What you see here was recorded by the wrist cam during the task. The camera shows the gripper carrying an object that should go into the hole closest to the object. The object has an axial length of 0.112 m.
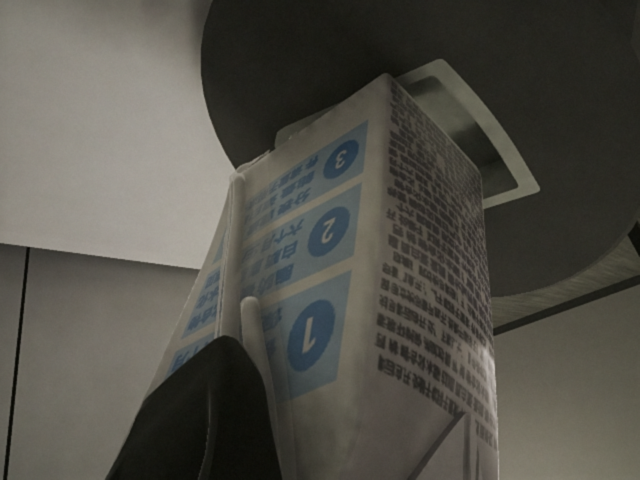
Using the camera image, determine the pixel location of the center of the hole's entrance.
(387, 164)
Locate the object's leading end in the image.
(346, 170)
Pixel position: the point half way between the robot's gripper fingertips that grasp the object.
(278, 428)
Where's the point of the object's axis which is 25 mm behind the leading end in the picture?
(334, 226)
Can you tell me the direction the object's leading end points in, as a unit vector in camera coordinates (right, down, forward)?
[0.17, -0.70, 0.69]
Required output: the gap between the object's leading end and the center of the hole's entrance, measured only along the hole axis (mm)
11.9 mm
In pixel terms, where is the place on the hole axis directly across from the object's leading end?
(373, 189)
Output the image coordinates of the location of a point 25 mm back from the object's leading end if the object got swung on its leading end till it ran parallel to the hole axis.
(310, 229)
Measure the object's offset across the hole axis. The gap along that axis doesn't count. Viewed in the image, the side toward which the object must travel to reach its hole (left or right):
Right
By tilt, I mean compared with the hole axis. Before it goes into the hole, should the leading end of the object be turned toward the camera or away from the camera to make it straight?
toward
